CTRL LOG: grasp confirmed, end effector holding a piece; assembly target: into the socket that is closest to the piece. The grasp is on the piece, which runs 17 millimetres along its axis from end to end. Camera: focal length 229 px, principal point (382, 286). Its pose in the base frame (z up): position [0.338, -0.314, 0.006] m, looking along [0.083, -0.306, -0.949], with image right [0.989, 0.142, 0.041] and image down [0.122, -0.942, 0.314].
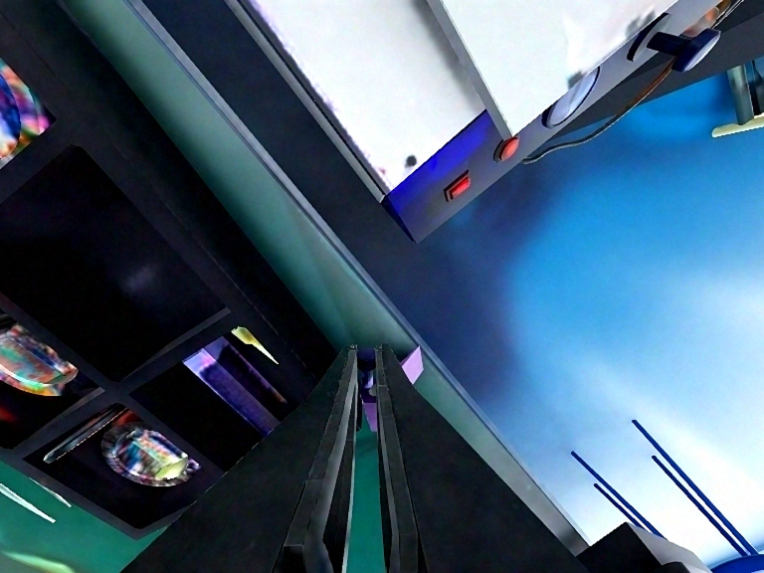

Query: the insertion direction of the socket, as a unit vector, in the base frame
[0.33, -0.94, 0.00]
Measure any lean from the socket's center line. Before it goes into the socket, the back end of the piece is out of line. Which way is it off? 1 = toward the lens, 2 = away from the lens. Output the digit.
1
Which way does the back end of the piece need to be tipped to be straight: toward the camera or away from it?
The back end needs to be tipped away from the camera.
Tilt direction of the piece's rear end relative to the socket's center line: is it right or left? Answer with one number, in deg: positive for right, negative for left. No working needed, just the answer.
10
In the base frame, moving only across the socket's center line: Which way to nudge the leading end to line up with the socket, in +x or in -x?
+x
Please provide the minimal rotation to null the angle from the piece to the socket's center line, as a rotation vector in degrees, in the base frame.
[-4, -1, 11]
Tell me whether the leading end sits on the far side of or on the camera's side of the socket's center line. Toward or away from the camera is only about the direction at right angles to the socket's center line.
Far side
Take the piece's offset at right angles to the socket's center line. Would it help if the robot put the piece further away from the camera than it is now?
No
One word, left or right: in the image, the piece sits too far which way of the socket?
left
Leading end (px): (367, 384)
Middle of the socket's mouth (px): (376, 390)
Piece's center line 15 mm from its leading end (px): (366, 357)
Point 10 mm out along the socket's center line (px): (371, 371)
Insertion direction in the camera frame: [0.19, 0.93, 0.32]
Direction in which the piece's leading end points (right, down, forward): [0.00, 0.93, 0.38]
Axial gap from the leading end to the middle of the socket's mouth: 2.2 mm
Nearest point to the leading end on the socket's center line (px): (375, 386)
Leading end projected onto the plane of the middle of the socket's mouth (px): (368, 388)
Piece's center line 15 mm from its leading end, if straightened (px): (359, 356)
